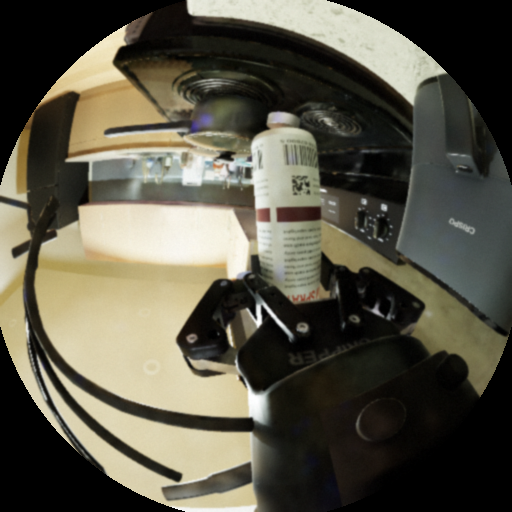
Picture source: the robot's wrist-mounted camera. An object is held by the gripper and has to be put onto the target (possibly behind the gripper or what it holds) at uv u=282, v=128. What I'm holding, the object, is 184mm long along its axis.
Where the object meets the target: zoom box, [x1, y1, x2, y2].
[200, 80, 350, 230]
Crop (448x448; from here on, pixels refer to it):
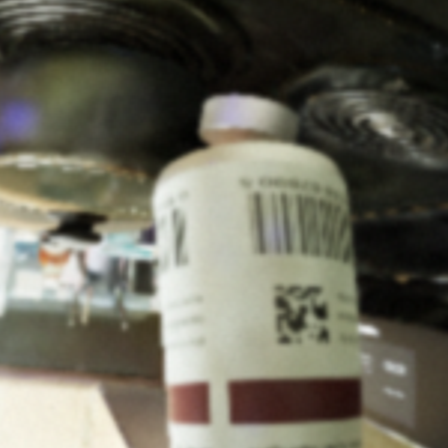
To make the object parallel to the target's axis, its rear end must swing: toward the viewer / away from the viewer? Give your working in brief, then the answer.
If it were straight, the object would be seen about 76° from end-on
It's seen about 69° from end-on
Its rear end leans 76 - 69 = 7° toward the viewer, so its leading end points away from the viewer
Final answer: away
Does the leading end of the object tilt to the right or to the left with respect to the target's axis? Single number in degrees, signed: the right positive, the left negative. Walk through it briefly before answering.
Leading end at (248, 176)
50 mm back along its center line: (262, 348)
If it were straight, that would be at (220, 345)
The difference has a component of 40.8 px to the right
At about 3.61 px/mm, that's 40.8 / 3.61 = 11.3 mm
Its rear end leans asin(11.3 / 50) = 13° that way, so its leading end points to the left
Final answer: -13
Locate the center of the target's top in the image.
(246, 143)
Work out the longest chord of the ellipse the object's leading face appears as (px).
181
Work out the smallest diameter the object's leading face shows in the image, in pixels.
63
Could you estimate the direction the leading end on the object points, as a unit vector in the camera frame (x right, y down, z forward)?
[-0.07, -0.97, -0.25]
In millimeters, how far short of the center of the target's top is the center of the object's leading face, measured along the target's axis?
8.5 mm
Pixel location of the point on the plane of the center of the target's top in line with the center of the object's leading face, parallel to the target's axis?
(252, 149)
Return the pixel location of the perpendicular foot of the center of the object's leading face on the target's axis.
(241, 171)
